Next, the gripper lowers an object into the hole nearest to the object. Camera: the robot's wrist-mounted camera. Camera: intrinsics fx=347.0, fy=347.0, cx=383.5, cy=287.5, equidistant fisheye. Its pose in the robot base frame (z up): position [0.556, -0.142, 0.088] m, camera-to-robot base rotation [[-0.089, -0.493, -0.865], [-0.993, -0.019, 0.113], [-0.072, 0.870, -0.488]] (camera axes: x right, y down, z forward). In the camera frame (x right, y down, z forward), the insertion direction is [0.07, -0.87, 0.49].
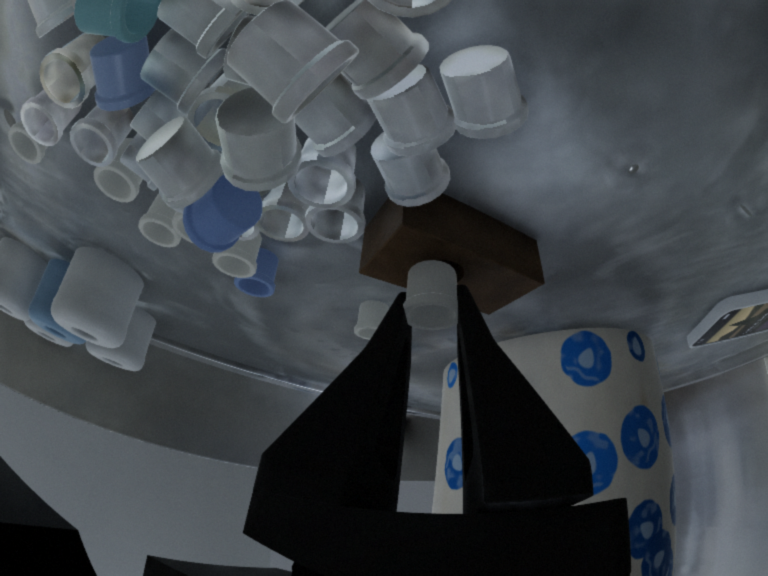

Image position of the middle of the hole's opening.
(439, 273)
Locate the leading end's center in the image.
(432, 274)
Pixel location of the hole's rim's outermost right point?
(464, 273)
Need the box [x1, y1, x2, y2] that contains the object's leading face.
[408, 259, 456, 287]
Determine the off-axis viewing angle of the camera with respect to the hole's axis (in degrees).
58
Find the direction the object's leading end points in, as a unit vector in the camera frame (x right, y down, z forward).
[0.08, -0.84, 0.54]
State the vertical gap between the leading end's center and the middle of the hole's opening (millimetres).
2
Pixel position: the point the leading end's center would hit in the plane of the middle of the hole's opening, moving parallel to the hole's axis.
(432, 268)
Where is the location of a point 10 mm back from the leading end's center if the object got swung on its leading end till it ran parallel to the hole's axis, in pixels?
(431, 299)
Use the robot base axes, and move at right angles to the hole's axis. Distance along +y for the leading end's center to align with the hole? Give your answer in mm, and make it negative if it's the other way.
-3
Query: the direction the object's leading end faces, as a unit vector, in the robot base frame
[-0.06, 0.00, -1.00]
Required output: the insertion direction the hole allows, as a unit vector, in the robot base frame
[0.00, 0.00, -1.00]
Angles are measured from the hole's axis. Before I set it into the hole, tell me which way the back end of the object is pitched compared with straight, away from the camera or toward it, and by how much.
Toward the camera by 3°
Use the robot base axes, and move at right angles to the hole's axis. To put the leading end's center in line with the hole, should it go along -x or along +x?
-x
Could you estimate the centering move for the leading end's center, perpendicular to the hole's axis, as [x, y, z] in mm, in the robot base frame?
[-3.7, -2.7, 0.0]
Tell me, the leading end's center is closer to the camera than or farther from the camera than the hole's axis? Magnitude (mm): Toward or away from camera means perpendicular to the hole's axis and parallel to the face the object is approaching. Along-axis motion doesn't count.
4 mm closer
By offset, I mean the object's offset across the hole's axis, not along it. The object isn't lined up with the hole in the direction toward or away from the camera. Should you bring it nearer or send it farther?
Farther
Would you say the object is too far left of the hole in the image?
Yes
